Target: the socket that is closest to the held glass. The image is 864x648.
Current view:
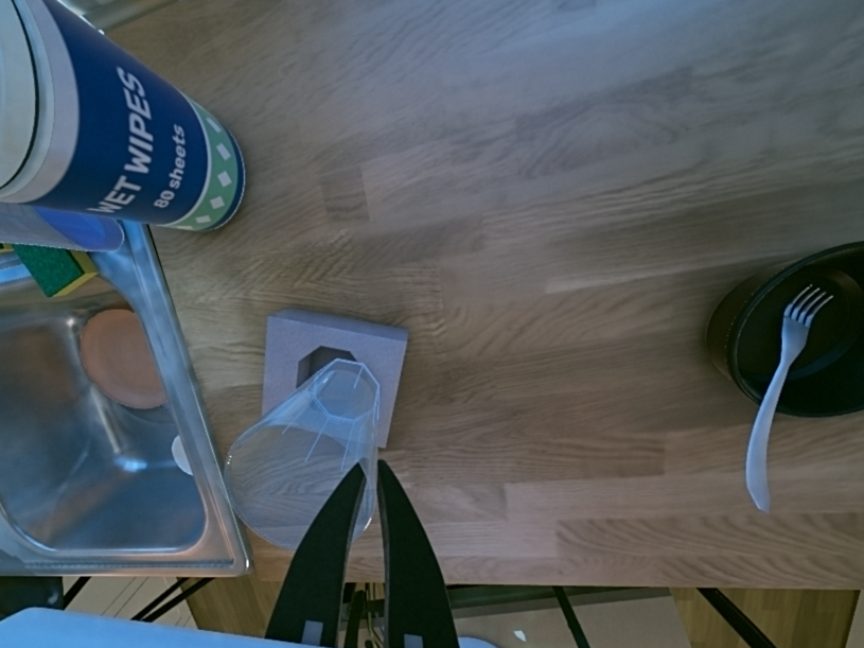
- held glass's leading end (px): (346, 390)
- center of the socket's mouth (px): (330, 381)
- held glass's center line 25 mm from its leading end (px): (340, 402)
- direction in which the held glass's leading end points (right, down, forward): [0.15, -0.29, 0.95]
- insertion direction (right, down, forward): [0.17, -0.28, 0.95]
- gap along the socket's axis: 3.0 mm
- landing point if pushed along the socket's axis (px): (346, 389)
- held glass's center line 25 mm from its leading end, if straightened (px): (339, 402)
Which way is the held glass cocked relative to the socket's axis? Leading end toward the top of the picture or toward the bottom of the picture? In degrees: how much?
0°
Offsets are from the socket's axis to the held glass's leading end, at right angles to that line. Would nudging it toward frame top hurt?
No
